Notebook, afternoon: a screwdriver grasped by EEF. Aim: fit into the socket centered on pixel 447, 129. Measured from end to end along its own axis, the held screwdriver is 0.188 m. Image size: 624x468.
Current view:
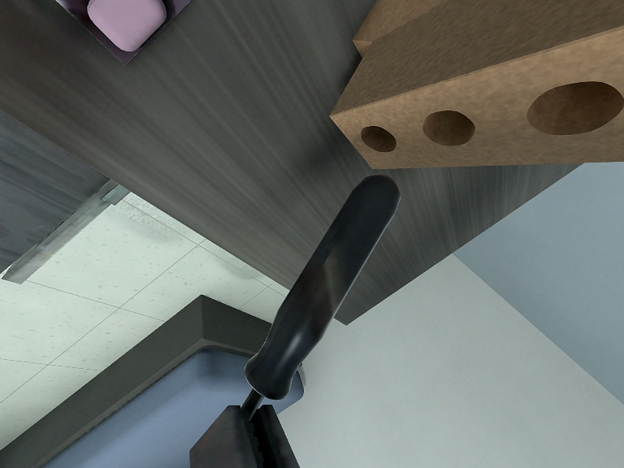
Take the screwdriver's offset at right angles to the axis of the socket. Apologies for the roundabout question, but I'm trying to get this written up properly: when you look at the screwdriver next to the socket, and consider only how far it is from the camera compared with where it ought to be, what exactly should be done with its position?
Move it farther from the camera
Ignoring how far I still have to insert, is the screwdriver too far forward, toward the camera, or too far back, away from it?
It's too far forward.
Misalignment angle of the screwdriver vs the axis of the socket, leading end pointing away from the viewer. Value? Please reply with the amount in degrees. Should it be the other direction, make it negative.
-1.1
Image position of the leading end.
[387, 179]
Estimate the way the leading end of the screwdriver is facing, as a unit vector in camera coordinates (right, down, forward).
[0.53, -0.84, 0.11]
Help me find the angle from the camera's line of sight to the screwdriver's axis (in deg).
64.1
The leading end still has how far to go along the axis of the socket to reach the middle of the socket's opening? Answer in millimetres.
32 mm
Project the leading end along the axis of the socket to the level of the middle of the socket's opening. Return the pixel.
[420, 115]
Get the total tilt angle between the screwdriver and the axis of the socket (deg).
4.2
